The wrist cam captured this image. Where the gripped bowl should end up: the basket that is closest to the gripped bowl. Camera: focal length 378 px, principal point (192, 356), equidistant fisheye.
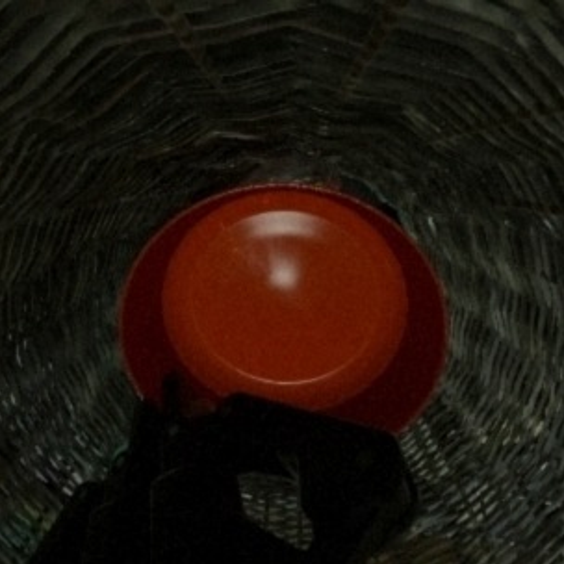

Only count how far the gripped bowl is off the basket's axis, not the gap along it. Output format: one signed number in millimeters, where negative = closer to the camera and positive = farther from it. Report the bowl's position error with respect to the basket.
-31.7
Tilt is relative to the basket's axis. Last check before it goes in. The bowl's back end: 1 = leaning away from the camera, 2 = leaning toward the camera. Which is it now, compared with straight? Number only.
2
